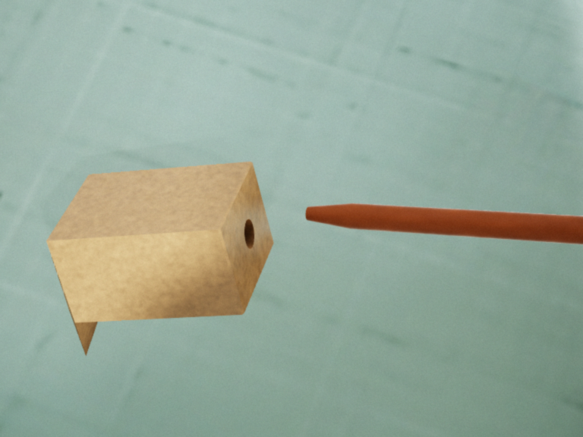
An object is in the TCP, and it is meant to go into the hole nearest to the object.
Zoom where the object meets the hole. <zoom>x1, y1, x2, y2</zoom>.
<zoom>160, 60, 450, 350</zoom>
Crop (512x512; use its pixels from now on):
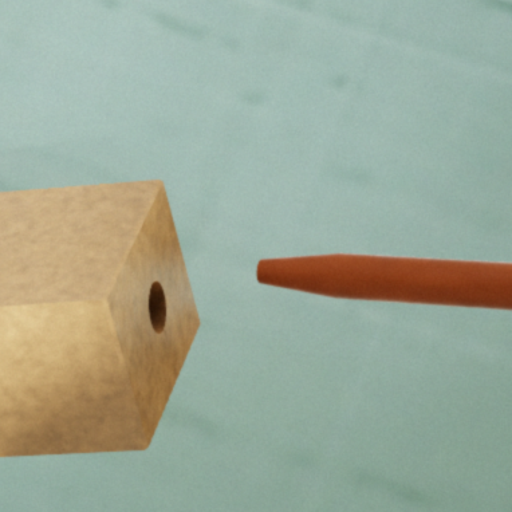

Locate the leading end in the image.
(261, 271)

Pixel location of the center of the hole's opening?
(157, 307)

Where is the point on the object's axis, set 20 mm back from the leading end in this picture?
(392, 278)

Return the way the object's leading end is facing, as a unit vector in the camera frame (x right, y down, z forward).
[-0.92, -0.05, 0.38]

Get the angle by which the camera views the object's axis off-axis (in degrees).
68

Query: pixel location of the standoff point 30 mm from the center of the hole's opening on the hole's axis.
(355, 294)

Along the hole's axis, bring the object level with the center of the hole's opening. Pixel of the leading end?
(154, 278)

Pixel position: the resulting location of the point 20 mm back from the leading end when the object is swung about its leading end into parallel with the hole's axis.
(395, 262)

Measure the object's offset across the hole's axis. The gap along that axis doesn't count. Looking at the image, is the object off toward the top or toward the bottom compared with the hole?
It's off toward the top of the image.

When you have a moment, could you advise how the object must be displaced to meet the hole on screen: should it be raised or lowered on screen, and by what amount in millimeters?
Lowered, 4 mm

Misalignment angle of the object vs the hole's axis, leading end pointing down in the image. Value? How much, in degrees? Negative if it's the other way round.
-6

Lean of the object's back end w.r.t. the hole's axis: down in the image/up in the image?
Down

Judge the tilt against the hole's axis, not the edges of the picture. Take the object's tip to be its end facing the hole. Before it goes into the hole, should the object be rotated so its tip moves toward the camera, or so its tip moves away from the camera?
It should be rotated so its tip moves toward the camera.

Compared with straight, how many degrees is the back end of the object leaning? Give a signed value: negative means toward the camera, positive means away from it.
-5°

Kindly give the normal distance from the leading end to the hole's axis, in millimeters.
4
